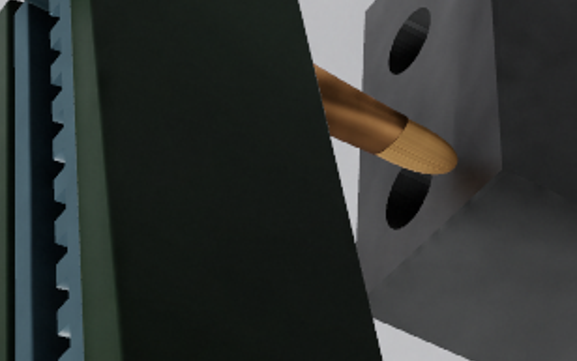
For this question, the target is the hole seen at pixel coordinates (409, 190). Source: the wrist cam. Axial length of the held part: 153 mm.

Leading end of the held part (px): (454, 167)
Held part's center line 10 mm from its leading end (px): (378, 130)
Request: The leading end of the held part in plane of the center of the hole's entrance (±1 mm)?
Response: Yes
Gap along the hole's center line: 0 mm
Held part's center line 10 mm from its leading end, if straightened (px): (376, 131)
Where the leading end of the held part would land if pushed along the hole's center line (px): (456, 169)
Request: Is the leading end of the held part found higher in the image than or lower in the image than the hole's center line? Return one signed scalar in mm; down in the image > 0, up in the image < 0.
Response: -4
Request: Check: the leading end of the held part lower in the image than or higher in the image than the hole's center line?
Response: Higher
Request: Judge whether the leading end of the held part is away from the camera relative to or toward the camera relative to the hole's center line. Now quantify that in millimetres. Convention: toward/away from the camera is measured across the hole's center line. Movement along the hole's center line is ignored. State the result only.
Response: Toward, 9 mm
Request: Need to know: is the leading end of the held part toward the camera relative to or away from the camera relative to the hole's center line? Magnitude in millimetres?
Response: Toward, 9 mm
